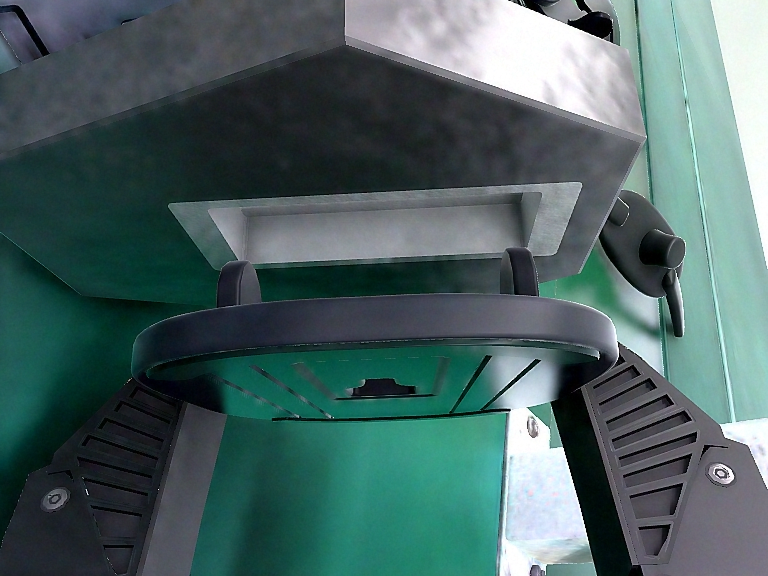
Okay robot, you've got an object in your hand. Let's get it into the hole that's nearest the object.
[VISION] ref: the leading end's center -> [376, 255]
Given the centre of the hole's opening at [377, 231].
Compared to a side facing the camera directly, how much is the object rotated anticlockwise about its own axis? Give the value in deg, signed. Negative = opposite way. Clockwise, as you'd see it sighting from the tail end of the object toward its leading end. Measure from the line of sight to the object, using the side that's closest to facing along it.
2

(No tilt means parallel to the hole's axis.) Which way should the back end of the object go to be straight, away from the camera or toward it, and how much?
Toward the camera, 8 degrees.

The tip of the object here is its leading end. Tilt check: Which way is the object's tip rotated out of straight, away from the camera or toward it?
The tip is rotated 8° toward the camera.

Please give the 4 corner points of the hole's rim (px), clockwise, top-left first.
[205, 208], [543, 191], [526, 251], [241, 264]

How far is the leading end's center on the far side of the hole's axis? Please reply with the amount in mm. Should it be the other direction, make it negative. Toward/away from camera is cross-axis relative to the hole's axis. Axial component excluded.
-3

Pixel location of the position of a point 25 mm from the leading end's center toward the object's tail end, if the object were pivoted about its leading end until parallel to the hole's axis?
[378, 368]

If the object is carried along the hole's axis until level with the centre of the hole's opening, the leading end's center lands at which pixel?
[376, 225]

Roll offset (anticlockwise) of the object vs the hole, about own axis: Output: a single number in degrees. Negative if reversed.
-1

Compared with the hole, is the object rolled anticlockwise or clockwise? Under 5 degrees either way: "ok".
ok

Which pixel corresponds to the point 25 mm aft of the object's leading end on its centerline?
[381, 371]

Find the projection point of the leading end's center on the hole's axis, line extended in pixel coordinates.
[377, 261]
